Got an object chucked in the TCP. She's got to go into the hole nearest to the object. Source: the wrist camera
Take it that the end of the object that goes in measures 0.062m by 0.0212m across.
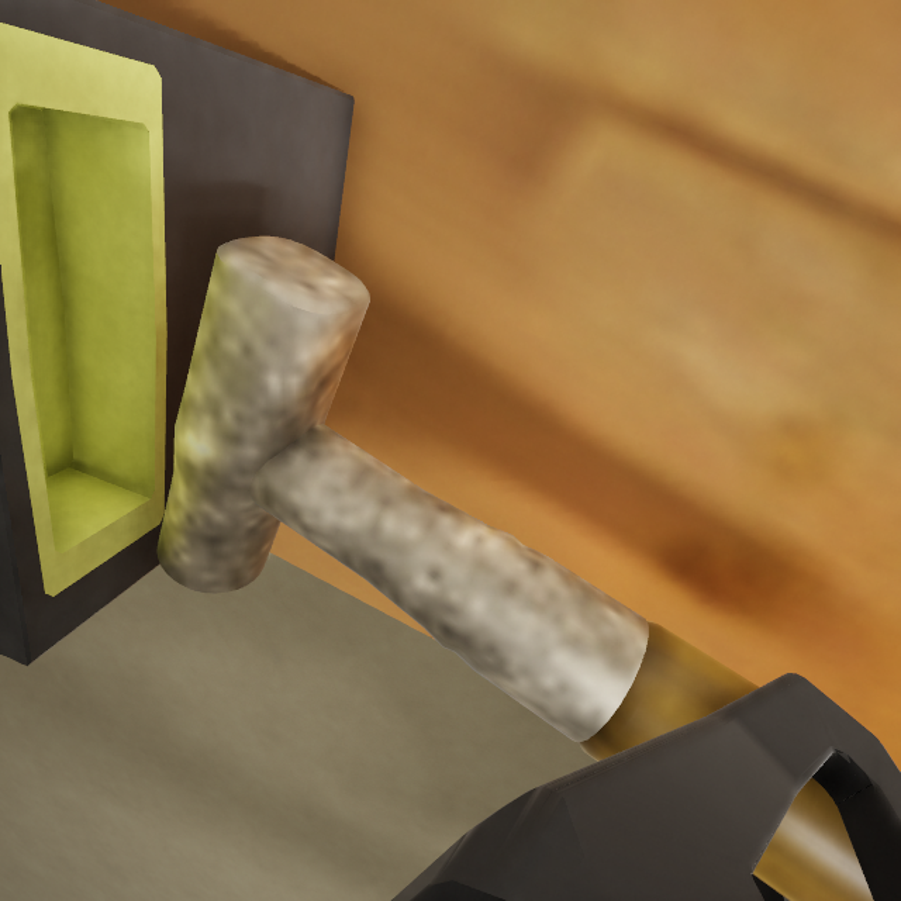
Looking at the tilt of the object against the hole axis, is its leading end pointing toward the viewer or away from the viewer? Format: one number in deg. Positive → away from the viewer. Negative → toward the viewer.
-3
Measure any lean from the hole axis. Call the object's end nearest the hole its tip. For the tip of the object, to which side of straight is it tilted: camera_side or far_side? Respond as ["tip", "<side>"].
["tip", "camera_side"]
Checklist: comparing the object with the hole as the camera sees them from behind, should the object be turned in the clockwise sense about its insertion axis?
Yes
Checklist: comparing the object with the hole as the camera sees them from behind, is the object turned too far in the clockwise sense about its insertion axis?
No
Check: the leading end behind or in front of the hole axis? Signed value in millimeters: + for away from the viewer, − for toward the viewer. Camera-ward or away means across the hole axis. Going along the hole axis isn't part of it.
13.6
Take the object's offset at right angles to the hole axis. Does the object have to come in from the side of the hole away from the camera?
Yes
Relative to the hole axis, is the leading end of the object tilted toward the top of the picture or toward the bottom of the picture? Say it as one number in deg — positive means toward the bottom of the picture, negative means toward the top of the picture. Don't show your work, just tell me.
-14
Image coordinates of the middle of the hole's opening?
[100, 352]
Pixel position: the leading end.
[199, 402]
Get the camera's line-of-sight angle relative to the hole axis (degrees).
49°
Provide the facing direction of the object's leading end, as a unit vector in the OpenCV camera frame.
[-0.84, -0.54, 0.11]
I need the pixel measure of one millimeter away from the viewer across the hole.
5.2
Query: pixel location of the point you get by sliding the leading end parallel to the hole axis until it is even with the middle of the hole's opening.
[153, 386]
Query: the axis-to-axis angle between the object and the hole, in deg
14°
